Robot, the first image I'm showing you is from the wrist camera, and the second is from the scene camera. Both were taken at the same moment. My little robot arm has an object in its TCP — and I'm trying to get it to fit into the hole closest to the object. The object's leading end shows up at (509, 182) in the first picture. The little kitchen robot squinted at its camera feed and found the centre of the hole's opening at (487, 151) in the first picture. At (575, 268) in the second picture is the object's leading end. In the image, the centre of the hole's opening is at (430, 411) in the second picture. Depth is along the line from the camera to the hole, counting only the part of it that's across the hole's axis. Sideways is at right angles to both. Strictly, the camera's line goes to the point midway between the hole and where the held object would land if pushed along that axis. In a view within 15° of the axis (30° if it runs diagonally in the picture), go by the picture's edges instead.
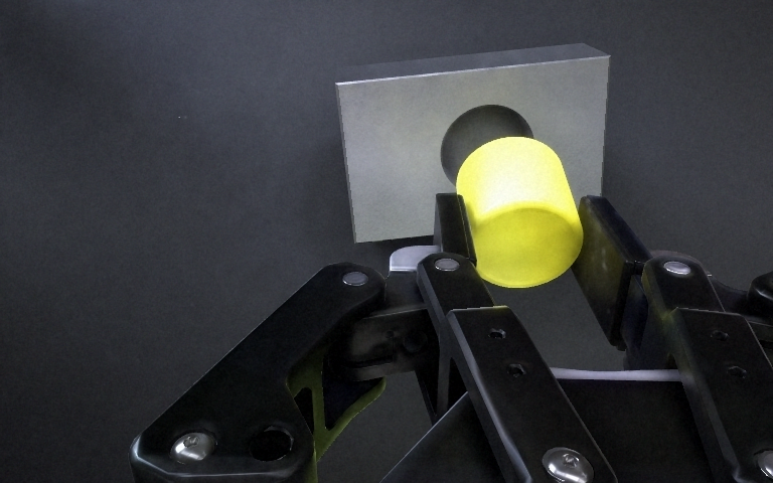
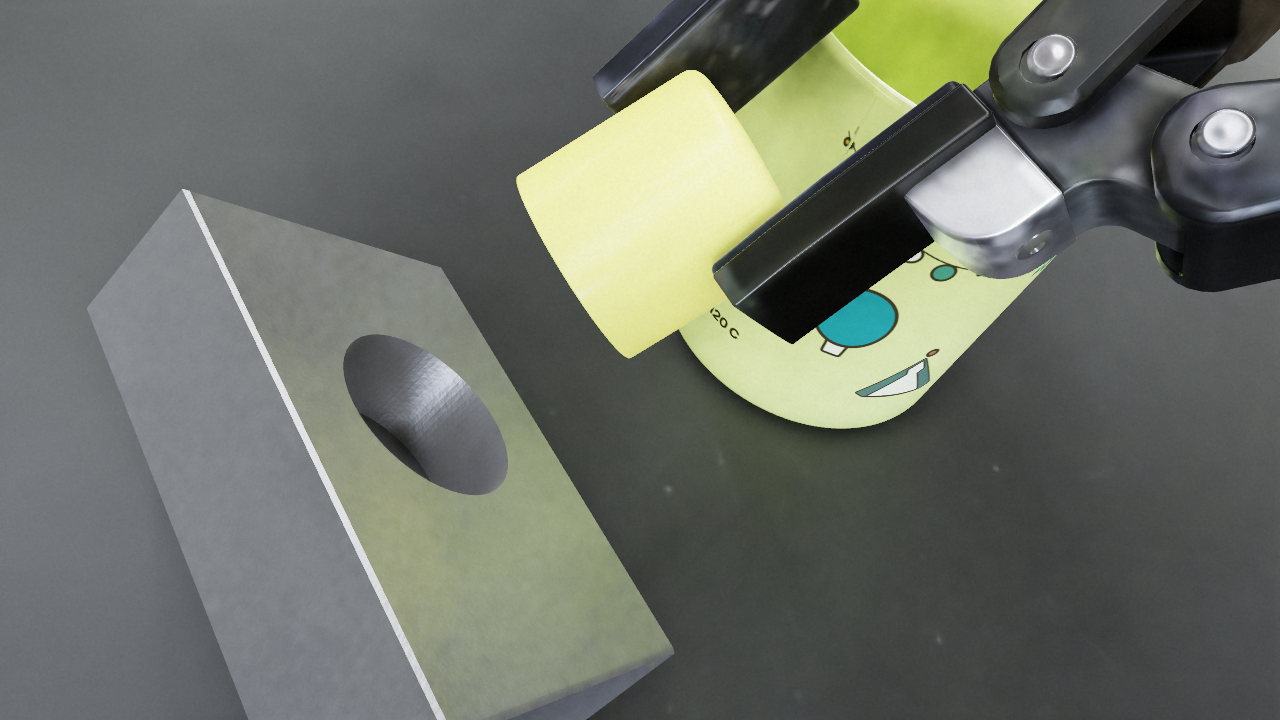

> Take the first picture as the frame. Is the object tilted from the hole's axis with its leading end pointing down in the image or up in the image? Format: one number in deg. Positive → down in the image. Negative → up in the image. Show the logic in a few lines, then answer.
Leading end at (509, 182)
20 mm back along its center line: (518, 225)
If it were straight, that would be at (527, 208)
The difference has a component of 17.7 px down in the image
At about 3.49 px/mm, that's 17.7 / 3.49 = 5.1 mm
Its rear end leans asin(5.1 / 20) = 15° that way, so its leading end points up in the image
Answer: -15

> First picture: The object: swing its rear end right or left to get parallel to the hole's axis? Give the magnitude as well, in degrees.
Right, 5°

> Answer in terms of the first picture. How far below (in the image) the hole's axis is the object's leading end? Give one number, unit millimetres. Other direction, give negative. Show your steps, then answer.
Leading end at (509, 182), hole at (487, 151)
Gap along the axis ≈ 34.3 mm
Pushed straight in, it lands at (485, 147)
Its miss has a component of 4.5 px up in the image
Scale that way ≈ 2.85 px/mm
Offset = 4.5 / 2.85 = 1.6 mm
Answer: -1.6
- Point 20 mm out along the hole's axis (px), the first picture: (500, 171)
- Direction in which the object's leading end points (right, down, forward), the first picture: [0.02, -0.64, 0.76]
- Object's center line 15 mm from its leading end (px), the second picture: (663, 213)
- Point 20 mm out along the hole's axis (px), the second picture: (514, 330)
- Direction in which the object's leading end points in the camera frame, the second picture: [-0.85, 0.51, 0.11]
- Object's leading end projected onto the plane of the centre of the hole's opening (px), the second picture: (425, 414)
